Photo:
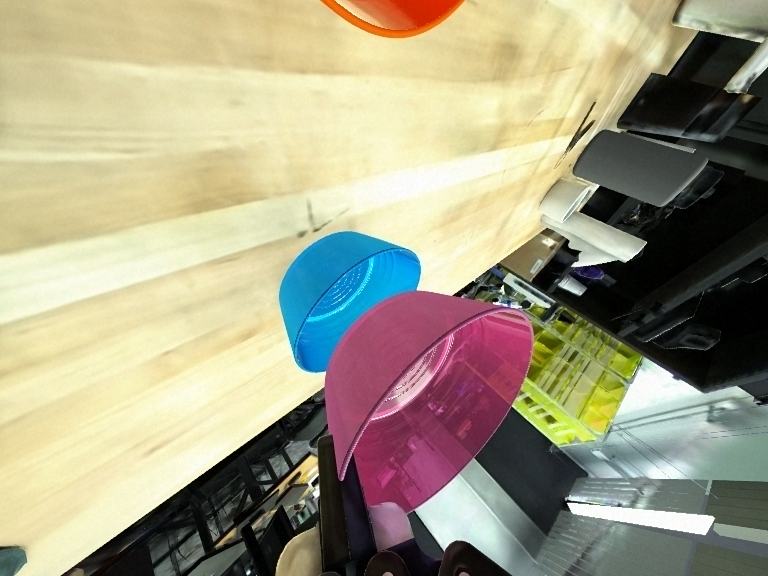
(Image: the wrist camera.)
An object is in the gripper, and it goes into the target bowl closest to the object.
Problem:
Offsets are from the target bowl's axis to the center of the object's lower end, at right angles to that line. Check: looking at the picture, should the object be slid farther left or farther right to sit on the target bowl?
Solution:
Farther right

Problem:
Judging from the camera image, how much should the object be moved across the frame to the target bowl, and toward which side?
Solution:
5.4 mm toward the right

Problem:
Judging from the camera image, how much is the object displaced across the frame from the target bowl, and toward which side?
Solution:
5.4 mm toward the left

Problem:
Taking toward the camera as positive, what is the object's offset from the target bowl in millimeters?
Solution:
15.5 mm

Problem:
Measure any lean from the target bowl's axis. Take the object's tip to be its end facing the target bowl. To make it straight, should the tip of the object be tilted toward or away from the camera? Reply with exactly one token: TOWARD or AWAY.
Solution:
TOWARD
